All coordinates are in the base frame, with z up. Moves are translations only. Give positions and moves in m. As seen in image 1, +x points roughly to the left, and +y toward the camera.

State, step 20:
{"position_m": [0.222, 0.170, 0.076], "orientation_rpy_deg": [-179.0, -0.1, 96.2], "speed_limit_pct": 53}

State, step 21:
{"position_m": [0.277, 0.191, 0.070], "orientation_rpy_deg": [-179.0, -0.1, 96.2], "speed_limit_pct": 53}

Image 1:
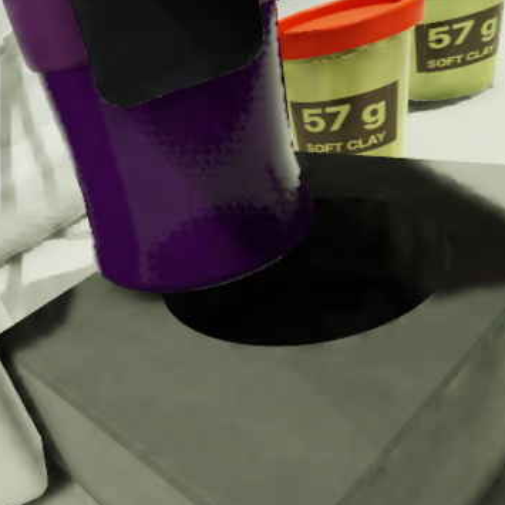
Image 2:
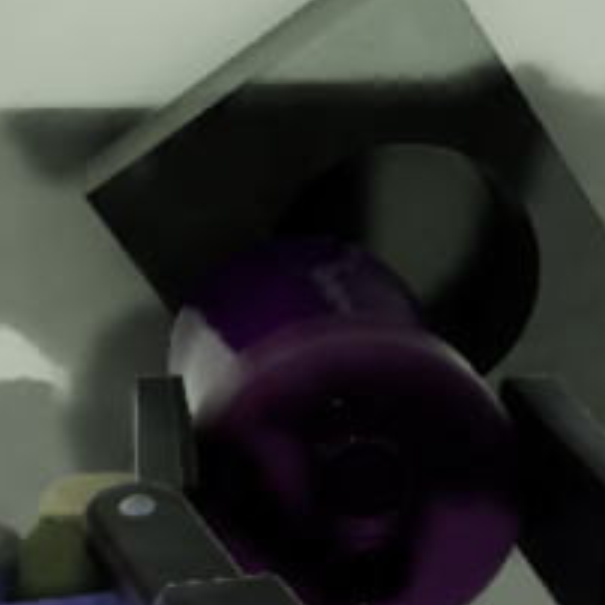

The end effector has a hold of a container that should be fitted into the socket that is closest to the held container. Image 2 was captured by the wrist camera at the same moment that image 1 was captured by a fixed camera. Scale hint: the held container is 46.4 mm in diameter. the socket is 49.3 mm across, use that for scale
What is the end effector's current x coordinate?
0.277 m
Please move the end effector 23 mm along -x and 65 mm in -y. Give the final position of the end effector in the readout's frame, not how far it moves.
[0.254, 0.126, 0.070]
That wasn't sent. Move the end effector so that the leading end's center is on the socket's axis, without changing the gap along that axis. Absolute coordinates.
[0.261, 0.207, 0.070]
